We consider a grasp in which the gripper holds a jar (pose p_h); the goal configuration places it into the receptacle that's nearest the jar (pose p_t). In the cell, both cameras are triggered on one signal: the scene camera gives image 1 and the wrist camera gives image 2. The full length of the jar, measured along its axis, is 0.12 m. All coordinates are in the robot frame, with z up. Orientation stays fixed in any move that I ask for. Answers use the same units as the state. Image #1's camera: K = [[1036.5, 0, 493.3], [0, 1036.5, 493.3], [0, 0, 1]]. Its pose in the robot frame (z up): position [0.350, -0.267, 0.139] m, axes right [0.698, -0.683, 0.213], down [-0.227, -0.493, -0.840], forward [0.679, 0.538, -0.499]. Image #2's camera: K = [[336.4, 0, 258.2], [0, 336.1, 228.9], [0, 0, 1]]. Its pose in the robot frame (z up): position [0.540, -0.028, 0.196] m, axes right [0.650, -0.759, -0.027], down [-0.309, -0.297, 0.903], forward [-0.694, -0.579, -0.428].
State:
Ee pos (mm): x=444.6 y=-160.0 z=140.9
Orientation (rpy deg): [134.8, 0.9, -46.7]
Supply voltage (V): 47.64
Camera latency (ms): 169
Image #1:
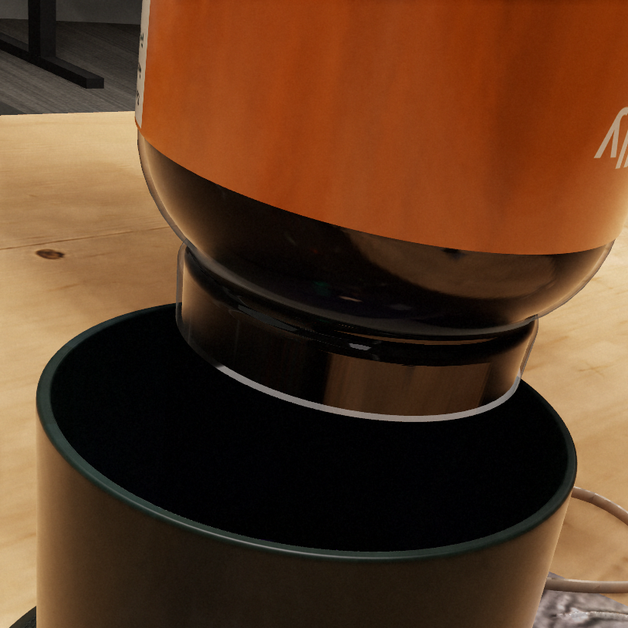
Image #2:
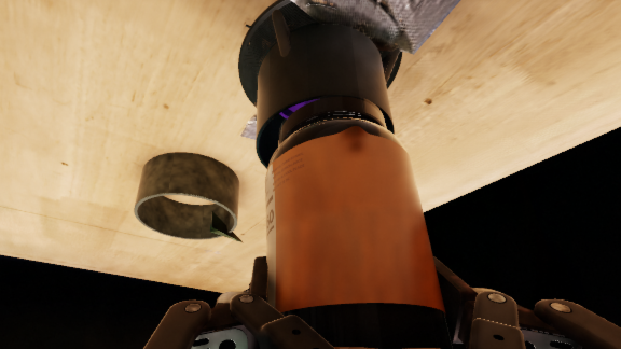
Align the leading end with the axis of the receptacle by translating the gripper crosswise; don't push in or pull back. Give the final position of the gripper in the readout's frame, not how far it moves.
x=431.4 y=-170.3 z=140.9

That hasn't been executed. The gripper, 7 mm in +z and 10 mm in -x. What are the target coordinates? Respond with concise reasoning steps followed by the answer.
Now at x=444.6 y=-160.0 z=140.9
Move by x=-10.0 y=0.0 z=7.0
x: 444.6 - 10.0 = 434.6
y: -160.0 + 0.0 = -160.0
z: 140.9 + 7.0 = 147.9
=> x=434.6 y=-160.0 z=147.9
